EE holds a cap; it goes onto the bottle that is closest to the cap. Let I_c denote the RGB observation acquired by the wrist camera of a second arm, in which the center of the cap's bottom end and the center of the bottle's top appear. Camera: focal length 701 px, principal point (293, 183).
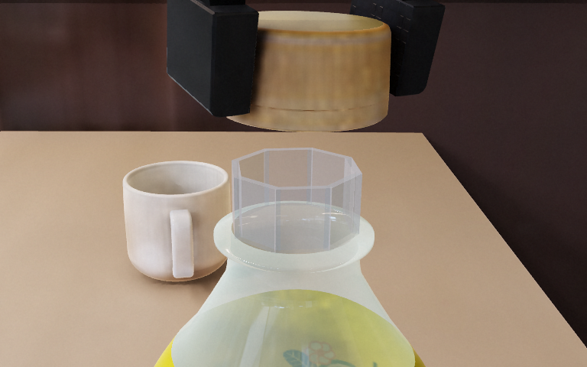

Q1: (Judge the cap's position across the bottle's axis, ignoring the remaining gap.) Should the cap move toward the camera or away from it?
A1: away

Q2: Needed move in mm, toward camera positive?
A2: -2 mm

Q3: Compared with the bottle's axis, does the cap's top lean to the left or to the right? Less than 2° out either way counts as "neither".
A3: neither

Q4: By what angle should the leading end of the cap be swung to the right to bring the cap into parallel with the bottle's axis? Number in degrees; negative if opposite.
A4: 1

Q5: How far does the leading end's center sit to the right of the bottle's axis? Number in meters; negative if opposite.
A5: 0.001

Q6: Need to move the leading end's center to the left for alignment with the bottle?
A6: Yes
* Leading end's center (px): (302, 109)
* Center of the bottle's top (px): (295, 166)
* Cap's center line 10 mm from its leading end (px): (304, 55)
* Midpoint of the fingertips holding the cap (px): (301, 68)
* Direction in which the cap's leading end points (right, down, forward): [-0.03, 0.94, 0.34]
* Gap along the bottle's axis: 0.012 m
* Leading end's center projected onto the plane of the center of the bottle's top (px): (300, 169)
